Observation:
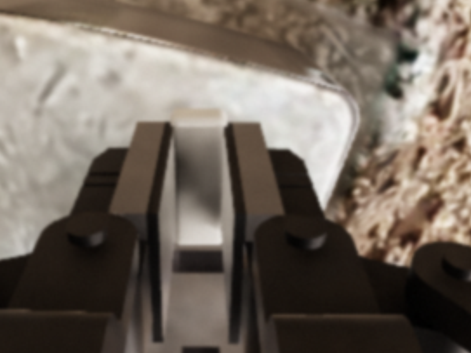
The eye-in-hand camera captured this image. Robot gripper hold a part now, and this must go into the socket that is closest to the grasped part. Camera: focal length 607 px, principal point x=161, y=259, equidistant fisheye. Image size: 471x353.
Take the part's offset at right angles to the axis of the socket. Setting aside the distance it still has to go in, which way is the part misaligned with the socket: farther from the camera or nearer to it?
Nearer
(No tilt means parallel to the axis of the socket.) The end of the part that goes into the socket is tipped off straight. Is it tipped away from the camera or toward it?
away
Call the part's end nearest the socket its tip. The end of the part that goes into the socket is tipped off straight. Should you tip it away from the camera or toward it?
toward
